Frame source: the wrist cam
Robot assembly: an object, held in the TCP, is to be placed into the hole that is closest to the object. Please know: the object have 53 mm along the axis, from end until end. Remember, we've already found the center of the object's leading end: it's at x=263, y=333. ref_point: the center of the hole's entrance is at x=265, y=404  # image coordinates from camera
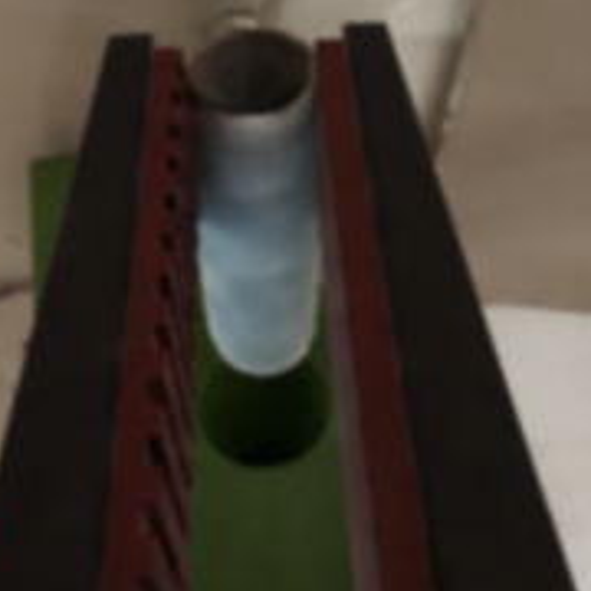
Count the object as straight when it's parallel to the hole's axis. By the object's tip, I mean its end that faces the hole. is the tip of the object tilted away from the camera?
yes
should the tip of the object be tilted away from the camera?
no
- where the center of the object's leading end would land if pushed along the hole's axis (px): x=267, y=413
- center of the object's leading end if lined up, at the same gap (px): x=261, y=324
